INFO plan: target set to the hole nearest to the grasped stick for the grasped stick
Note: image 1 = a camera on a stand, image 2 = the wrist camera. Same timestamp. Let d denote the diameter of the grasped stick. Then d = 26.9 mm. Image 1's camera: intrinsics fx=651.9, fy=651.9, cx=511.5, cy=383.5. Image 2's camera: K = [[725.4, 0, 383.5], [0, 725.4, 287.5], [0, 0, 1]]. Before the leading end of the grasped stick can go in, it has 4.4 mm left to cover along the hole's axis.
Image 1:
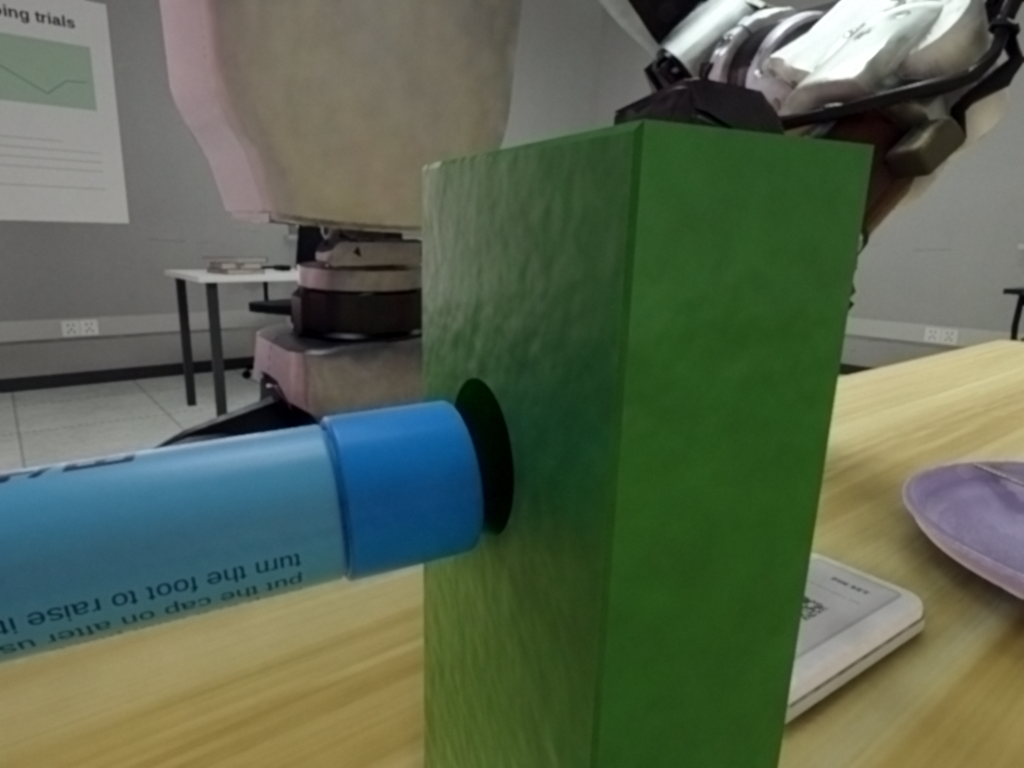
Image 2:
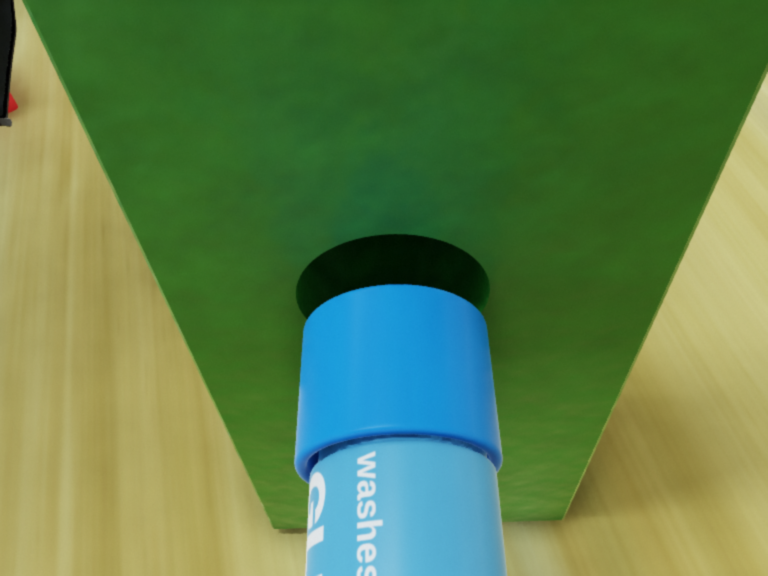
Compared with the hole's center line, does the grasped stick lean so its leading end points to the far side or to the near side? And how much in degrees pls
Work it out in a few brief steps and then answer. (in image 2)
If it were straight, the grasped stick would be seen about 56° from end-on
It's seen about 60° from end-on
Its rear end leans 60 - 56 = 4° to the far side, so its leading end points to the near side
So: 4° to the near side
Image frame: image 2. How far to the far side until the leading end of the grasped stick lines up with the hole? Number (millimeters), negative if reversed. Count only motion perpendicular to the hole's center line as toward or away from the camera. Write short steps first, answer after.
Image 2: leading end at (394, 332), hole at (392, 296)
Image 1: leading end at (455, 475), hole at (479, 456)
Let g be the gap along the axis, d the offset away from image 2's camera, and s the offset to the right in image 2
s ≈ 0.1 mm
In image 2 it looks 5.2 mm out along the axis: 0.8 g + 0.59 d = 5.2
In image 1 it looks 2.6 mm across the axis (down is positive): 0.92 d + 0.38 s = 2.6
Solving: g = 4.4 mm, d = 2.8 mm
So: -2.8
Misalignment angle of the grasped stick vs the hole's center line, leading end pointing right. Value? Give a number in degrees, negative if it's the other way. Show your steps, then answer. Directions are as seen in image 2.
Leading end at (394, 332)
30 mm back along its center line: (400, 544)
If it were straight, that would be at (401, 540)
The difference has a component of 1.4 px left
At about 8.24 px/mm, that's 1.4 / 8.24 = 0.2 mm
Its rear end leans asin(0.2 / 30) = 0° that way
So: 0
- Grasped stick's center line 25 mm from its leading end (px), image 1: (305, 504)
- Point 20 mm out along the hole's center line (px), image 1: (364, 472)
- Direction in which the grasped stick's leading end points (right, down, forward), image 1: [0.91, -0.13, 0.40]
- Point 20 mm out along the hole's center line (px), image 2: (396, 421)
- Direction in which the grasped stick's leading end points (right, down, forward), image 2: [-0.01, -0.83, 0.56]
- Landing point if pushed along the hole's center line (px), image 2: (394, 307)
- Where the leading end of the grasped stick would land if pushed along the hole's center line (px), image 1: (479, 471)
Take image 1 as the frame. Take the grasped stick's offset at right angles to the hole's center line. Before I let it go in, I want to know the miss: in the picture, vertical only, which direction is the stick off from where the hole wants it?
Down
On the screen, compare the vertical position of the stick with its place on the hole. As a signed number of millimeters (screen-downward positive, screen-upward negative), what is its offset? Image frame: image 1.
+2.6 mm
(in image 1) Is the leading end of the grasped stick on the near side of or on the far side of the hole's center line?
Far side
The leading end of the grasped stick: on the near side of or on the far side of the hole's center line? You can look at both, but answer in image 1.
Far side
